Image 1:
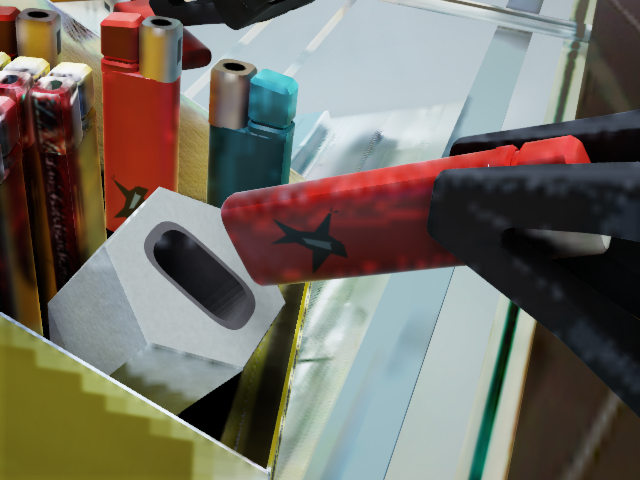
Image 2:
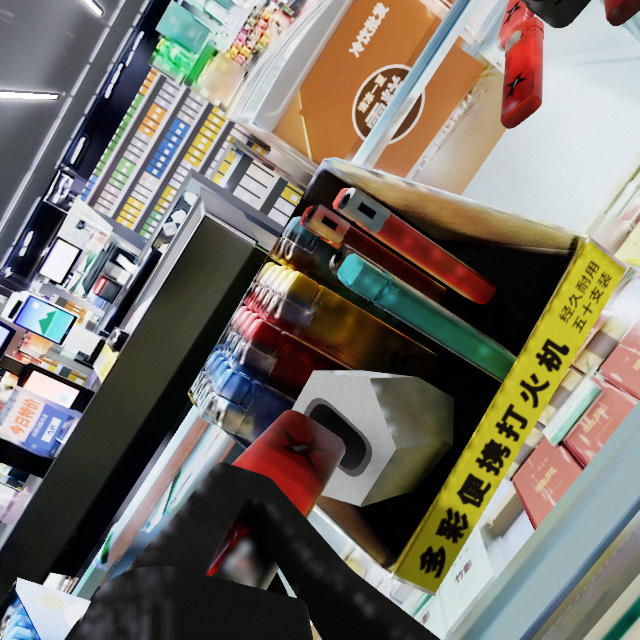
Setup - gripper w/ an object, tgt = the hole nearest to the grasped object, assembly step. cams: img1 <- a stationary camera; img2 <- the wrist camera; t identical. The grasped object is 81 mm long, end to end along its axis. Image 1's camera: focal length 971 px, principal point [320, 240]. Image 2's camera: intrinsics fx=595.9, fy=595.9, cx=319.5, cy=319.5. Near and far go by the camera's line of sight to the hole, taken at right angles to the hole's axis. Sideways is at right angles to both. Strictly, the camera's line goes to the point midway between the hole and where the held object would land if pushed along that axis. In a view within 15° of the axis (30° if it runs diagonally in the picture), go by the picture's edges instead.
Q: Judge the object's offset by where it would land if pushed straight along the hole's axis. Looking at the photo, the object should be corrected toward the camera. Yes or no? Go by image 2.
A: No

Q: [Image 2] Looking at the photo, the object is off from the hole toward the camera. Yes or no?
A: Yes

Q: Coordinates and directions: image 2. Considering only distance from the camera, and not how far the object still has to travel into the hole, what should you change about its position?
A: Move it farther from the camera

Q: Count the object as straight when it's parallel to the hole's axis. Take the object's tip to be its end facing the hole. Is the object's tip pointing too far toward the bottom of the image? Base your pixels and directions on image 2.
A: No

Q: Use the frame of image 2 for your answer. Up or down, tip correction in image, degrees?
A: Down 18°

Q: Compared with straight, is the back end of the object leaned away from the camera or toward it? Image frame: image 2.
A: Toward the camera

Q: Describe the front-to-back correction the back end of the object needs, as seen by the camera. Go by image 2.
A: Leaning away from the camera

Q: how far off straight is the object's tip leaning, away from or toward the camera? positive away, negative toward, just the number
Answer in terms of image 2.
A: +20°

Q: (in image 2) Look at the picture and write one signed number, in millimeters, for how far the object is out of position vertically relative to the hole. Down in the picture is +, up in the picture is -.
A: -1.4 mm

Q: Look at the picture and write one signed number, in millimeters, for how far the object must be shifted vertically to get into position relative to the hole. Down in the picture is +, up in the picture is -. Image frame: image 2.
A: +1.4 mm
